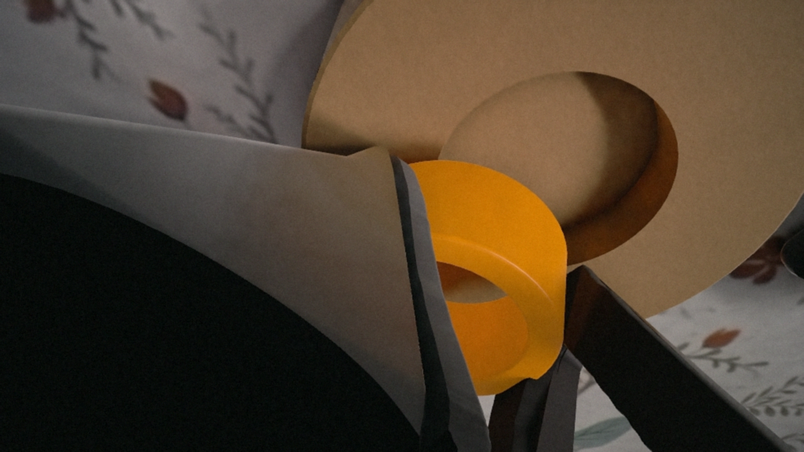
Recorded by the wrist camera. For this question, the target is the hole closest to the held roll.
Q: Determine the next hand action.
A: Swing the held roll's tail end 12 degrees right, pivoting on its leading end. Move the held roll 18.5 mm right and 6.5 mm towards the camera. Then slide it straight in.
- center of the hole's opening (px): (552, 183)
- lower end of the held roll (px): (454, 248)
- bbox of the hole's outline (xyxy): [433, 71, 678, 268]
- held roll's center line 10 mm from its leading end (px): (443, 290)
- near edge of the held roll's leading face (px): (432, 158)
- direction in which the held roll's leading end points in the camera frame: [0.25, -0.65, 0.72]
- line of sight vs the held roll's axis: 45 degrees
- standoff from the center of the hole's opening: 5.4 mm
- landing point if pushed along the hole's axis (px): (453, 229)
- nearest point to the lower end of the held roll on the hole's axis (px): (558, 202)
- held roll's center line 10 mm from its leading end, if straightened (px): (456, 289)
